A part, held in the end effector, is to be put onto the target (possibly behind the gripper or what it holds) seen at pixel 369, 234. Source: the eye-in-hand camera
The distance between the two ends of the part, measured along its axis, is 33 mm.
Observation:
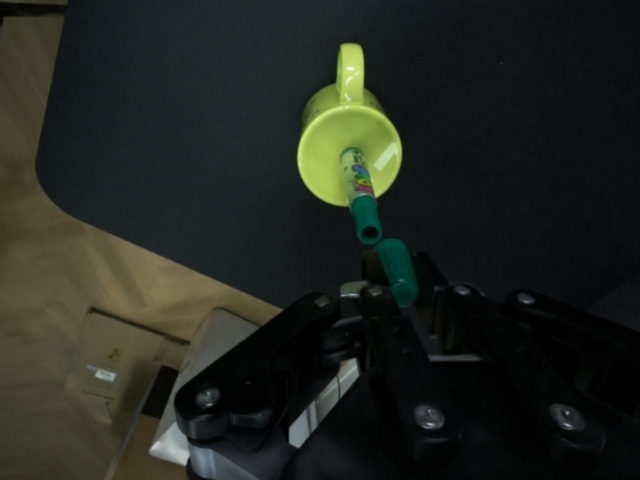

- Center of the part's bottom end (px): (389, 254)
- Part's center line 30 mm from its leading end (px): (400, 291)
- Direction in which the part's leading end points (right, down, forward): [0.02, -0.47, 0.88]
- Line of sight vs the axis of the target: 32°
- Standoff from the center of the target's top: 17.1 mm
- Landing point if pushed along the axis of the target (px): (384, 235)
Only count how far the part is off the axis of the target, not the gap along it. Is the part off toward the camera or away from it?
away
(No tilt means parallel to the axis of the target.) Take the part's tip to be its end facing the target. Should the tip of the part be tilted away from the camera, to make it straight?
No
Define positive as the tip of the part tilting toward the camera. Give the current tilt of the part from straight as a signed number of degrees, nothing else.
-4
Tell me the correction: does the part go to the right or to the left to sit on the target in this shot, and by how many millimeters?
To the left, 6.9 millimeters
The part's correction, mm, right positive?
-6.9 mm
